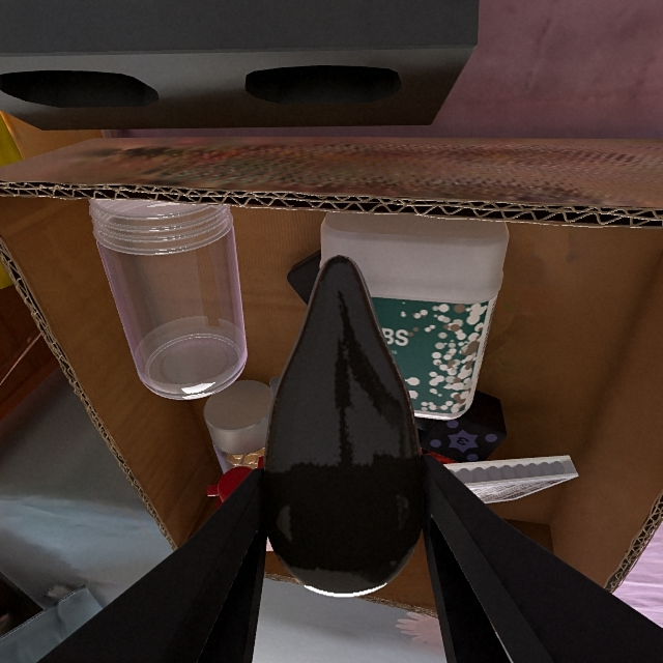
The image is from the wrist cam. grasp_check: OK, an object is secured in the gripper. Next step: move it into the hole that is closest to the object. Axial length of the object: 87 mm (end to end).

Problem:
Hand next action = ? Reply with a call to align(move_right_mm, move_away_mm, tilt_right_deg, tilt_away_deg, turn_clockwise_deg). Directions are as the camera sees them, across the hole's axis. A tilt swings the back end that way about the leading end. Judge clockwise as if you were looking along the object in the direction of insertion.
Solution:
align(-4.4, 3.0, 0, 11, 0)

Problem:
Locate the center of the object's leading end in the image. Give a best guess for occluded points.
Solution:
(340, 255)

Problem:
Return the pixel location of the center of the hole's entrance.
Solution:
(322, 86)

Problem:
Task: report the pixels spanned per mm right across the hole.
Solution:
3.8

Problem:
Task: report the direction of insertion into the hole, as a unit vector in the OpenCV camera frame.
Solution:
[0.00, -0.99, -0.13]

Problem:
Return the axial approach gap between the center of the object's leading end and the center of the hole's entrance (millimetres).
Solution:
43.9 mm

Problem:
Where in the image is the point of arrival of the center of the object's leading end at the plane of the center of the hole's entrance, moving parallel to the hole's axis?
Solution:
(339, 81)

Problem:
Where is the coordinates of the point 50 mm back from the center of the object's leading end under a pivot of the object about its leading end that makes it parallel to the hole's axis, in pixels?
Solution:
(340, 435)

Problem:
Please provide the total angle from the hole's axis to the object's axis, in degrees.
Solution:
11 deg
